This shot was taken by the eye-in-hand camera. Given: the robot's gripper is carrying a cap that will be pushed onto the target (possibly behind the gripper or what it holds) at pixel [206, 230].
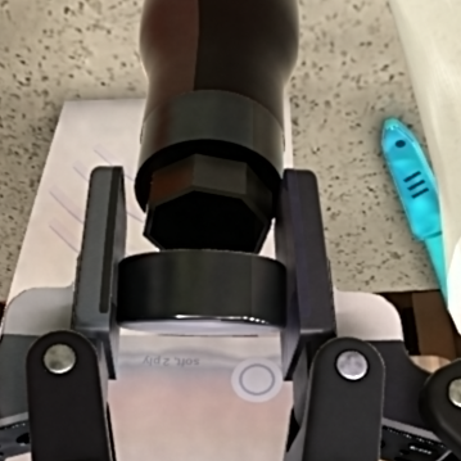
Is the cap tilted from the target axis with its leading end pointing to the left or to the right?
Left
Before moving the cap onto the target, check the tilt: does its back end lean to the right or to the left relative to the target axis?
Right
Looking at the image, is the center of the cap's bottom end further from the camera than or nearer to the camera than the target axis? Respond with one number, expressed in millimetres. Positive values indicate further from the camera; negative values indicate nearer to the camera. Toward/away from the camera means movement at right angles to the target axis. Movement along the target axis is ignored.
-2.8
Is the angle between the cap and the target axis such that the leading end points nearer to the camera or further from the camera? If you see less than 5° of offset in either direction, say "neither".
Nearer
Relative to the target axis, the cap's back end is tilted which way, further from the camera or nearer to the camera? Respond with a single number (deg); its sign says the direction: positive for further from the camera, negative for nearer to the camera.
26
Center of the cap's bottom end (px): (202, 265)
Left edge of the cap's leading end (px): (117, 262)
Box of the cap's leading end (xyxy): [117, 248, 286, 278]
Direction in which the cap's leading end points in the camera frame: [0.03, -0.96, 0.27]
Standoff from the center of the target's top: 11.0 mm
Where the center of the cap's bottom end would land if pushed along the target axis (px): (205, 221)
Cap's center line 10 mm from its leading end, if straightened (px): (198, 308)
